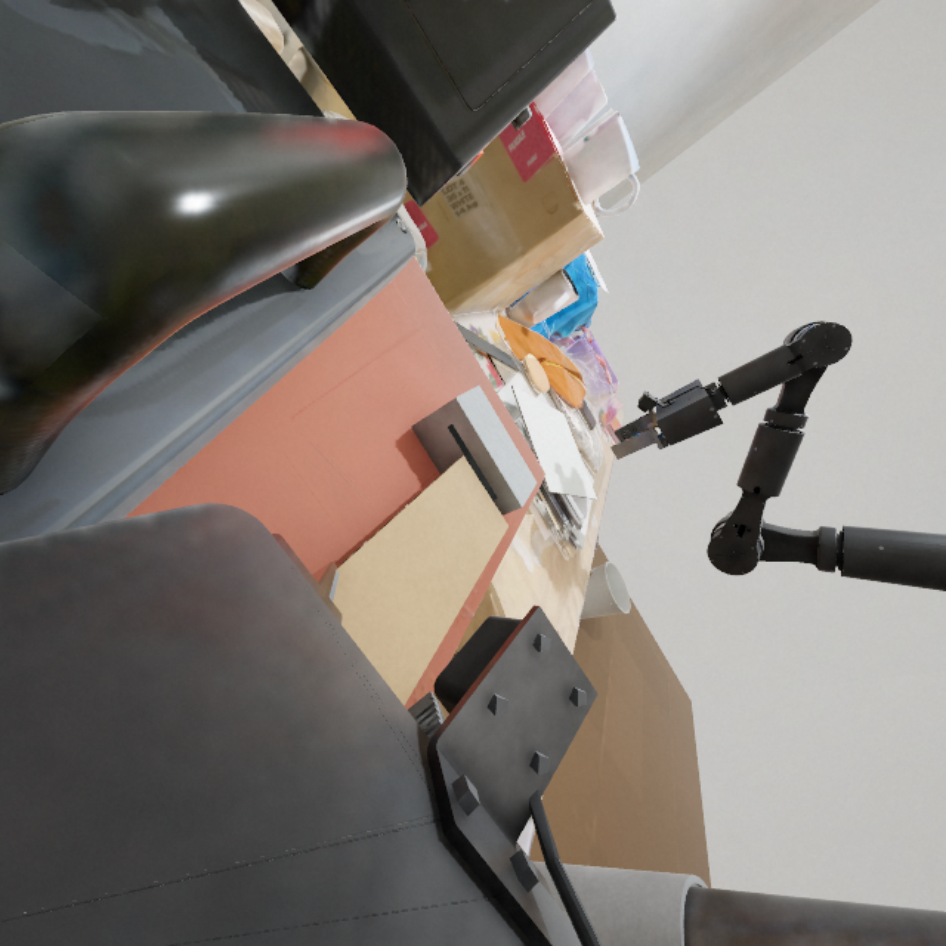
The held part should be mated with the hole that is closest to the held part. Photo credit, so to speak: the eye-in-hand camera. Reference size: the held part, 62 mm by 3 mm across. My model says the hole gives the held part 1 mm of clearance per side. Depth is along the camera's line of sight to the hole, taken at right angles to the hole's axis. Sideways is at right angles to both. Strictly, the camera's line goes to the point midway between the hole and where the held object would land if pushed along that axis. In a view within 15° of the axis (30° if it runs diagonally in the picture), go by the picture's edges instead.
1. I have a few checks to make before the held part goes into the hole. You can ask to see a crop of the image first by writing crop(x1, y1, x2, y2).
crop(220, 390, 600, 770)
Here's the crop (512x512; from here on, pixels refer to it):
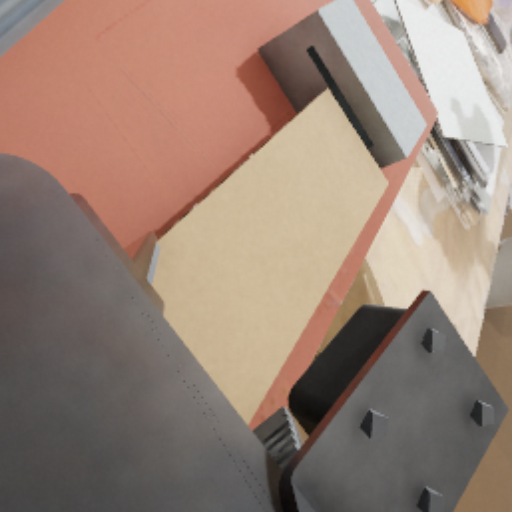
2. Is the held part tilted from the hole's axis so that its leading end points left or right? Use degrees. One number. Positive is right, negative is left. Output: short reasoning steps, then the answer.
Leading end at [357, 137]
50 mm back along its center line: [321, 182]
If it were straight, that would be at [320, 181]
The difference has a component of 1.2 px right
At about 2.17 px/mm, that's 1.2 / 2.17 = 0.6 mm
Its back end leans asin(0.6 / 50) = 1° that way, so its leading end points left
=> -1
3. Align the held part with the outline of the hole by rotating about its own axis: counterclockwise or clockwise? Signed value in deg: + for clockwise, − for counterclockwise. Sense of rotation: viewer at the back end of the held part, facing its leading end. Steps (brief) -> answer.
Across its leading end, its midline runs from [326, 89] to [387, 184]
Matched to the hole, that would run from [326, 88] to [386, 184]
So it's rolled about 1° counterclockwise
=> 1
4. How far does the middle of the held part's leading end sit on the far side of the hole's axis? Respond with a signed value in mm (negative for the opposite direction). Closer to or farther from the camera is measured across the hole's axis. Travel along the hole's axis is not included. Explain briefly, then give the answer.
Leading end at [357, 137], hole at [340, 97]
Gap along the axis ≈ 7.3 mm
Pushed straight in, it lands at [361, 131]
Its miss has a component of 10.3 px away from the camera
Scale that way ≈ 1.57 px/mm
Offset = 10.3 / 1.57 = 6.6 mm
=> 6.6
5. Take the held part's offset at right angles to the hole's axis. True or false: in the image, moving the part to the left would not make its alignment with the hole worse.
True
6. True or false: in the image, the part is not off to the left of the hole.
True
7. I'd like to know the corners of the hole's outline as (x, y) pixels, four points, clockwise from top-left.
[305, 49], [312, 45], [374, 145], [366, 148]
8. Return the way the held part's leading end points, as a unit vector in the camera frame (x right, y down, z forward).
[0.36, -0.37, 0.86]
